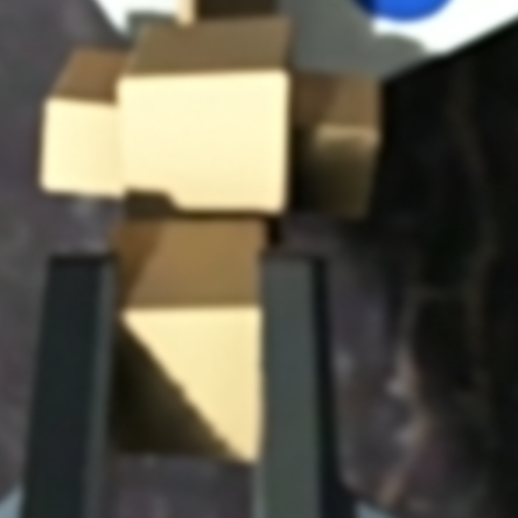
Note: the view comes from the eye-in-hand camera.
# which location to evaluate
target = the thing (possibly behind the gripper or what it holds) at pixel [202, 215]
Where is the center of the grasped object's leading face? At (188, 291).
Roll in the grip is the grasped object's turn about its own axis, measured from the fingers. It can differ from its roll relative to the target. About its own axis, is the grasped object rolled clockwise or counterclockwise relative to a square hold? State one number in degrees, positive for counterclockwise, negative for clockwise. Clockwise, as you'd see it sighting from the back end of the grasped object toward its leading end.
3

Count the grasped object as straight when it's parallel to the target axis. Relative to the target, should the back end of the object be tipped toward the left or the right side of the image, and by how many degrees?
Toward the left side, 7 degrees

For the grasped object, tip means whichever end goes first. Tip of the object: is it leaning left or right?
Left.

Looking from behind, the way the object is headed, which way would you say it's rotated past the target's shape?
Counterclockwise.

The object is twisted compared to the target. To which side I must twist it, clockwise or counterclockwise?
Clockwise

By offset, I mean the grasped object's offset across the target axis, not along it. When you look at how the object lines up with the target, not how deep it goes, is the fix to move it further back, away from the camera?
No

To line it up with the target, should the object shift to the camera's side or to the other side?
the camera's side

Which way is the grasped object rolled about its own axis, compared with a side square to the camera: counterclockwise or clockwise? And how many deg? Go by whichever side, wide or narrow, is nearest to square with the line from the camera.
5° counterclockwise
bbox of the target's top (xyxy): [118, 74, 286, 346]
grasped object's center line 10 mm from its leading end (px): (185, 356)
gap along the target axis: 2.4 mm
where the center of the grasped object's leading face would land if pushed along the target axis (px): (191, 278)
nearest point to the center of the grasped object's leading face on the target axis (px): (199, 227)
